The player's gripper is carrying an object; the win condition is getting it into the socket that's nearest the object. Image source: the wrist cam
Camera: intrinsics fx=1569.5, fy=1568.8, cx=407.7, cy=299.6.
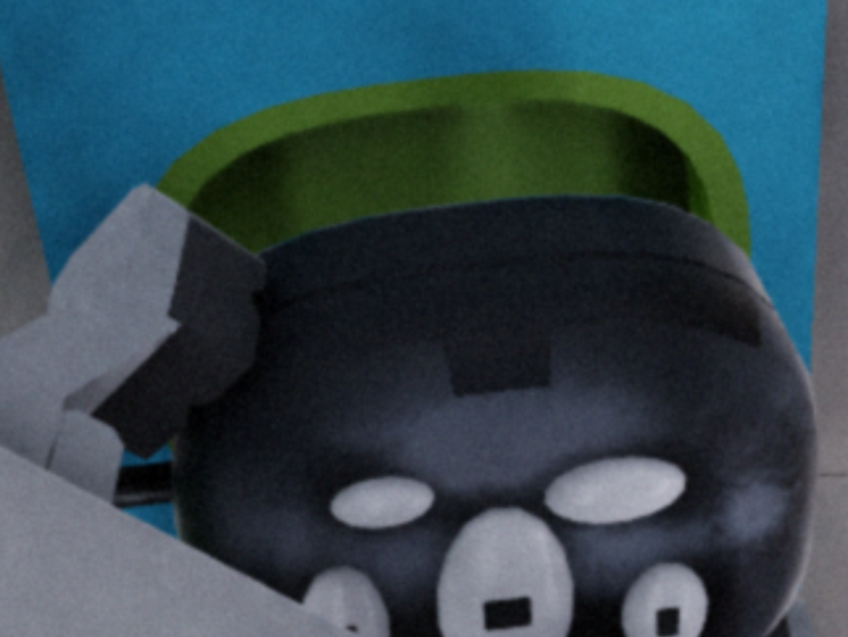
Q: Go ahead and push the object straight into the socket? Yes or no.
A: No. Swing the object's tail end 4° to the near side, pivoting on its leading end. Move the object 1.0 mm left and 0.9 mm to the far side. Then slide it straight in.
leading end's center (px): (475, 401)
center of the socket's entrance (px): (447, 318)
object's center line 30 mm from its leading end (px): (515, 586)
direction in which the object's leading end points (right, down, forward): [-0.10, -0.55, 0.83]
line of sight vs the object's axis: 38°
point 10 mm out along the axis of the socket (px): (456, 360)
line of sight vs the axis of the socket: 31°
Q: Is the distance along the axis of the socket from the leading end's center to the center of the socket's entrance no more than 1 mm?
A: no
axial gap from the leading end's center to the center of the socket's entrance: 20.7 mm
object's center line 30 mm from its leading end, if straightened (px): (515, 570)
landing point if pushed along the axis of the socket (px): (453, 310)
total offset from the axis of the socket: 1.3 mm
